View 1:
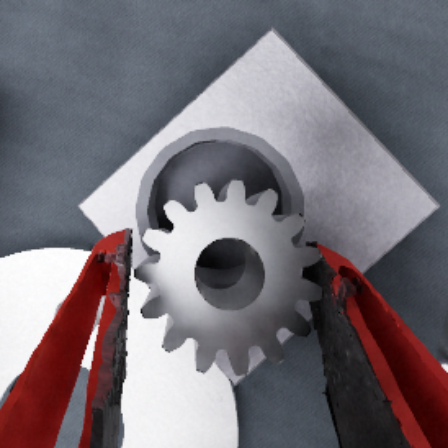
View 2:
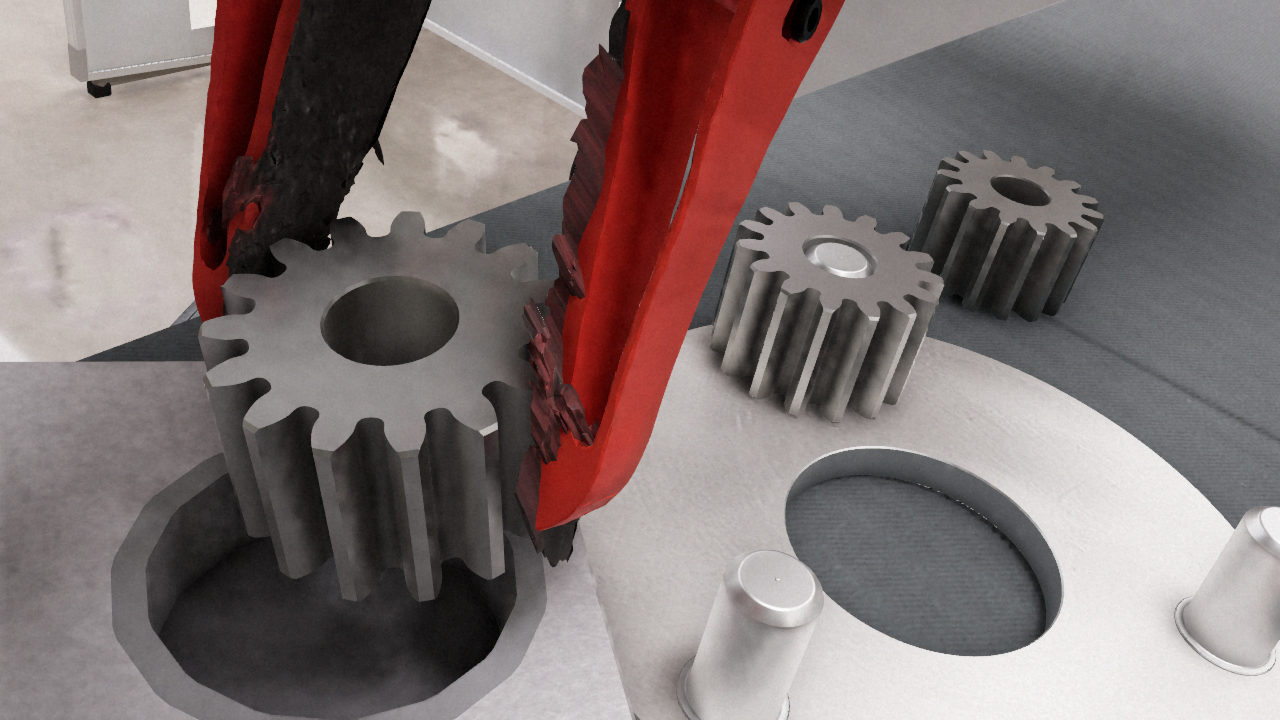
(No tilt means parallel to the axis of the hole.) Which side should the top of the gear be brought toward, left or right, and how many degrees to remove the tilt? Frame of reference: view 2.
Right, 9°
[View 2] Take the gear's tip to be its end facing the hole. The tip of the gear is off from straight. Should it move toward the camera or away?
toward
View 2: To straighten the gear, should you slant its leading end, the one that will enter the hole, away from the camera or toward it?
toward
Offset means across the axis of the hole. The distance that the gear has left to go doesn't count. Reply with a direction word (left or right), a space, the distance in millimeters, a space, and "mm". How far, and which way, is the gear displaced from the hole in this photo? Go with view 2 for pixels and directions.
right 7.7 mm
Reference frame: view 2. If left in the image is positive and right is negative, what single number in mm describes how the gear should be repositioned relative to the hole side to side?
+7.7 mm
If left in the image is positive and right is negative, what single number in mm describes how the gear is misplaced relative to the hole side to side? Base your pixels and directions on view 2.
-7.7 mm
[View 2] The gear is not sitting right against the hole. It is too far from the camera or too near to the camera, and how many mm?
Too far from the camera, by 11.0 mm.
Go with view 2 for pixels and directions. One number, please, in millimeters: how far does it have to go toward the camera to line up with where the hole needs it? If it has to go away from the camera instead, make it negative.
+11.0 mm
